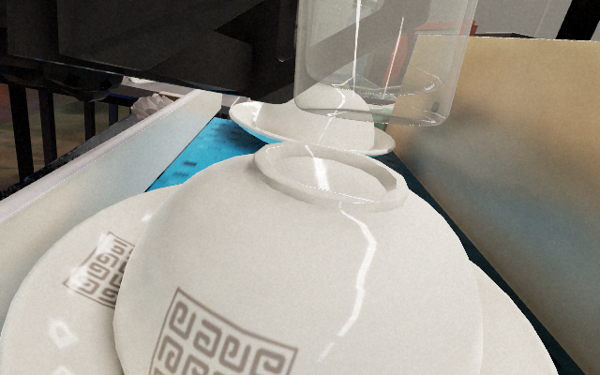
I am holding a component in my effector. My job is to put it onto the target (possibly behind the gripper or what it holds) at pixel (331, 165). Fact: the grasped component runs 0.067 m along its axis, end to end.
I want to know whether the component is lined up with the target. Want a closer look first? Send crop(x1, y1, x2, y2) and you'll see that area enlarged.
crop(210, 0, 580, 370)
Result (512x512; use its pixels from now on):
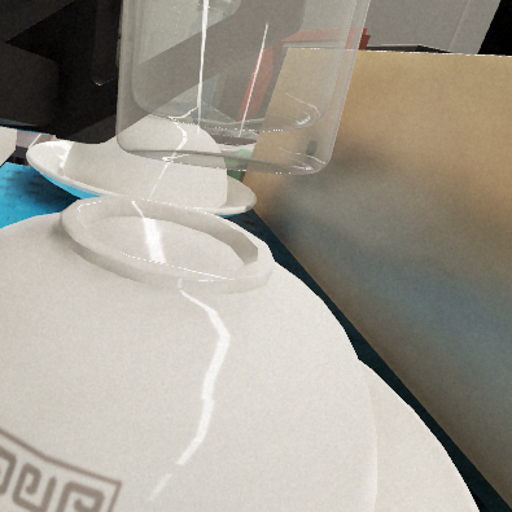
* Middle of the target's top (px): (168, 228)
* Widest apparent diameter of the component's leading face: 208 px
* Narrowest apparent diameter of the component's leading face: 13 px
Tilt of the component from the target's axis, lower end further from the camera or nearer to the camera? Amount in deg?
13.2 degrees nearer
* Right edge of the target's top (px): (276, 255)
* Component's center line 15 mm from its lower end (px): (228, 84)
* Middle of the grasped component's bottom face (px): (216, 163)
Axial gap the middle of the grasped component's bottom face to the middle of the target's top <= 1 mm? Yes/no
No
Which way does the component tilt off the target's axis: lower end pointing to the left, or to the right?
Right
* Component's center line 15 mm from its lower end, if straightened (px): (238, 84)
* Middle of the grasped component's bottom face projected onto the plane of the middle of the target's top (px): (196, 238)
